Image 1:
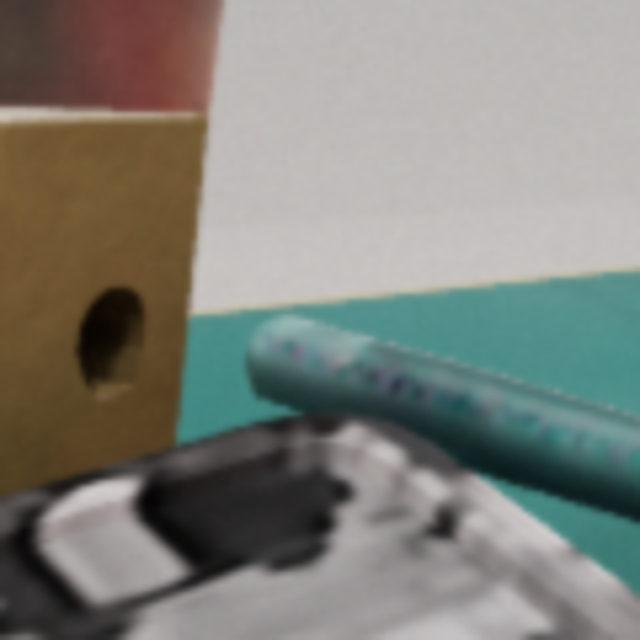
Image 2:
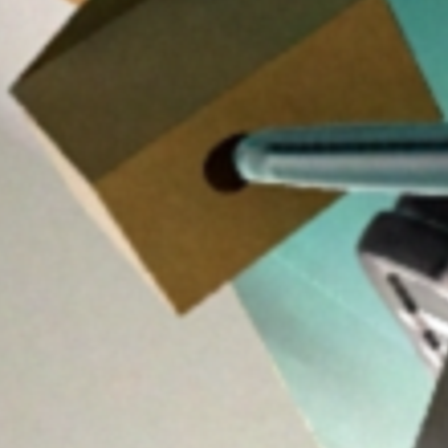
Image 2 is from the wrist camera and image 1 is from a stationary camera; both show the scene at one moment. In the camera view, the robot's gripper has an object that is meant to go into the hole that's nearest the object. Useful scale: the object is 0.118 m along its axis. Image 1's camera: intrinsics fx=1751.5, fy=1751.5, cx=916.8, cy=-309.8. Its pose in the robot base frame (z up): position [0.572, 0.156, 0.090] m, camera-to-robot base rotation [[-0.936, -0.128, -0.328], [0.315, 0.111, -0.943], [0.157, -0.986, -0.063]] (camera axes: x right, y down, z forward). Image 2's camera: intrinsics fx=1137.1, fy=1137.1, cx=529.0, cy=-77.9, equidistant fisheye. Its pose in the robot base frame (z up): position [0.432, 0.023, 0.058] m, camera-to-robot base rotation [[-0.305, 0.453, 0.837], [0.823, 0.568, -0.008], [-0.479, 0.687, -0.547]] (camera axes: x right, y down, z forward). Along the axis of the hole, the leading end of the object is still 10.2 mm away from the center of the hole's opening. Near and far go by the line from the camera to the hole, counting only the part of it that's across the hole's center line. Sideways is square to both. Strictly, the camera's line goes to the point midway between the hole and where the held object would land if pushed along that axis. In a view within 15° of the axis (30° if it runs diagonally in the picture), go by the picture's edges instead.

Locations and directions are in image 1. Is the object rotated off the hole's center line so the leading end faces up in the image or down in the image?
Up
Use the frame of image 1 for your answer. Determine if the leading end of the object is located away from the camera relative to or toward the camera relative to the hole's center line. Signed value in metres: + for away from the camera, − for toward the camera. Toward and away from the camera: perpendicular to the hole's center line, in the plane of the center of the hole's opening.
+0.005
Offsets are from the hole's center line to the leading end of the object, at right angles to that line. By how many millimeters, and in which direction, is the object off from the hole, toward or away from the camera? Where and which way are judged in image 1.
5 mm away from the camera
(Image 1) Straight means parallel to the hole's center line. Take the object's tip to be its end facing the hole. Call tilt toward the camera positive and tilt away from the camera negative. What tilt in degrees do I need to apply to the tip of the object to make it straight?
-12°
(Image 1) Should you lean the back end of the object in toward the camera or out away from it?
toward
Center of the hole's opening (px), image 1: (113, 342)
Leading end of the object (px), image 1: (257, 352)
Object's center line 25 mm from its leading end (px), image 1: (541, 438)
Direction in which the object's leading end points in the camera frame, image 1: [-0.96, -0.21, 0.17]
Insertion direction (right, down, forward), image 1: [-0.96, 0.04, 0.28]
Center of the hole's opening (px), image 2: (232, 162)
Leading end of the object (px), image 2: (251, 152)
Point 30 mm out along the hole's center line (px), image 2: (338, 237)
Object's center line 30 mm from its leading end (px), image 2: (396, 156)
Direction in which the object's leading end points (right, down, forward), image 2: [-0.69, 0.15, 0.71]
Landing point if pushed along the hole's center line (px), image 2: (220, 131)
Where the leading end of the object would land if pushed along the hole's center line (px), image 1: (153, 344)
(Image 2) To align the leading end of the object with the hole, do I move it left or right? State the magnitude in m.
Right, 0.001 m
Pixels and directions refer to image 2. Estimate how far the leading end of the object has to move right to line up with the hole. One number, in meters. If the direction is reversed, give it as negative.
+0.001
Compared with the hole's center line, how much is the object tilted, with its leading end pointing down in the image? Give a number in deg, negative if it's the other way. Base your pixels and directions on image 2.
+14
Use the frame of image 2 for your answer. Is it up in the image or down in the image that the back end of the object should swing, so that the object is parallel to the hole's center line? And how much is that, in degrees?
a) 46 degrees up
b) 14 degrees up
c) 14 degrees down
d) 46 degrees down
c
